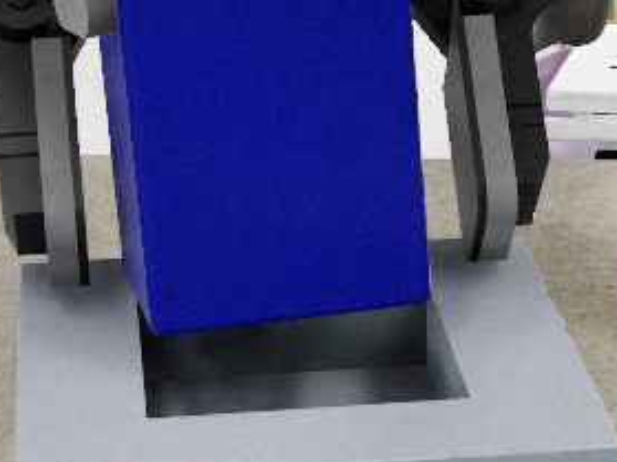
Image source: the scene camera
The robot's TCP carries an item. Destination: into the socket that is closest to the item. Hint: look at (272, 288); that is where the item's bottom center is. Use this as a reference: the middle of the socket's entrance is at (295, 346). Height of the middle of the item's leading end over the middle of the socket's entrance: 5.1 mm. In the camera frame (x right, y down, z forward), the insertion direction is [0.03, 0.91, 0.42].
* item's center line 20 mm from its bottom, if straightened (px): (267, 172)
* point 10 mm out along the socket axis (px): (292, 288)
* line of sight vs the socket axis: 67 deg

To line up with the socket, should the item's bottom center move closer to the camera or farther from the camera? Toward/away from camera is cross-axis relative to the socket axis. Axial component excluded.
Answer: closer

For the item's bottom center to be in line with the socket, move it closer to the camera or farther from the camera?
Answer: closer
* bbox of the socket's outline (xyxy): [135, 280, 472, 421]
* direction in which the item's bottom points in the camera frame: [0.08, 0.95, 0.30]

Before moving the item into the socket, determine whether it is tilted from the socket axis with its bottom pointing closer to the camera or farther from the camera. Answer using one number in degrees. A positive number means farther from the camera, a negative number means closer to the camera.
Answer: -8

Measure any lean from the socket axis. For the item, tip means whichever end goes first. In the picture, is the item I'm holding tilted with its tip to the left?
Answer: No

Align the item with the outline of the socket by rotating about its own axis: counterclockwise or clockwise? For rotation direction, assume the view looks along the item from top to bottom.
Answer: clockwise

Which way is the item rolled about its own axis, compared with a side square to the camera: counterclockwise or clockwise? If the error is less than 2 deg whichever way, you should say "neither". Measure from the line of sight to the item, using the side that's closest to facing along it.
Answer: counterclockwise
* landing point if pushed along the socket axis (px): (273, 316)
